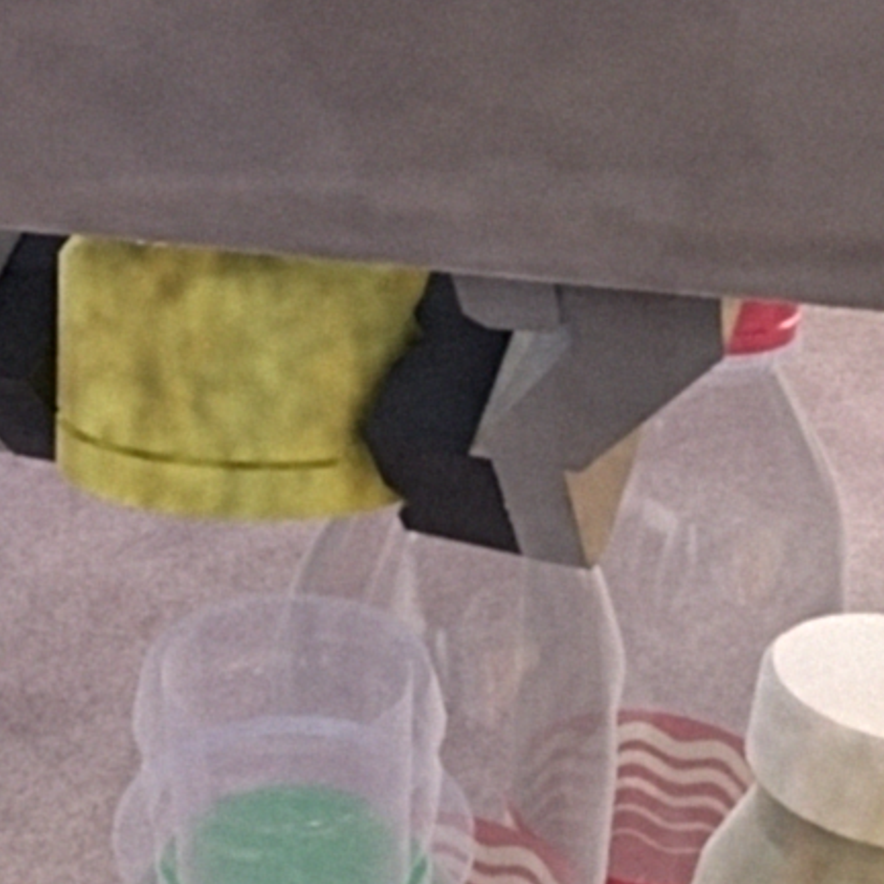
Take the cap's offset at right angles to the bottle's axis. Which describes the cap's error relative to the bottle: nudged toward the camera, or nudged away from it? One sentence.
It's nudged away from the camera.
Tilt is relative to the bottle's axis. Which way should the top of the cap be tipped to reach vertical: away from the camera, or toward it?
toward
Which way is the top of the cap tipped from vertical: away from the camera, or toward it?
away
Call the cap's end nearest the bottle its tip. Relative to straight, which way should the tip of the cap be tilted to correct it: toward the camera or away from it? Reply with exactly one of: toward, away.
away
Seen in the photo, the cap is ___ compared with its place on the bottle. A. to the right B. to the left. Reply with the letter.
B
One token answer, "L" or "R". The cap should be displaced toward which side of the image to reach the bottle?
R
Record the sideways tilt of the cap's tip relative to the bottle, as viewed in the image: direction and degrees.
Left, 4.8°
